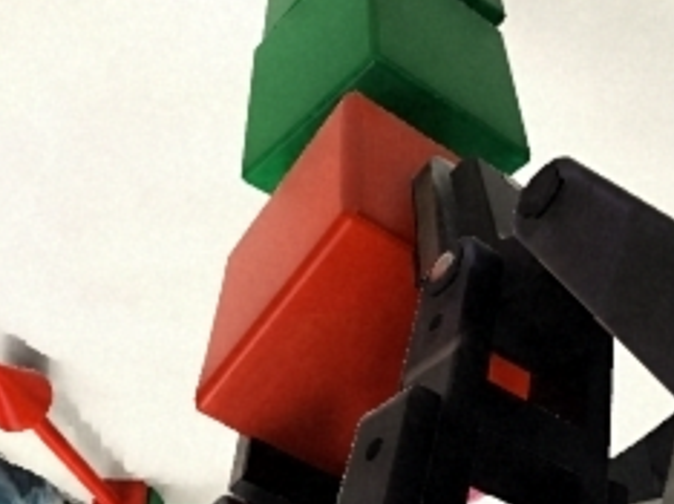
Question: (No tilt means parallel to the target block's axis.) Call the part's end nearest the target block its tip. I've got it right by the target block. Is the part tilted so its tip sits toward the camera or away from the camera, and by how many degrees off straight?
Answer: Tip away from the camera, 20°
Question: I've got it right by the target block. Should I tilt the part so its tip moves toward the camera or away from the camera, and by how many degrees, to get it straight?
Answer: Tip toward the camera, 20°
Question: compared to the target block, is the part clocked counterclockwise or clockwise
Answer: counterclockwise
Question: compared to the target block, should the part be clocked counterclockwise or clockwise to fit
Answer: clockwise
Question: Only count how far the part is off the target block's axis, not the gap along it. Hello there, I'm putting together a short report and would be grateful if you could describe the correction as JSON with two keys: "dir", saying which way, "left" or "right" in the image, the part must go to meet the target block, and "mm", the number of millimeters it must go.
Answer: {"dir": "right", "mm": 2.0}
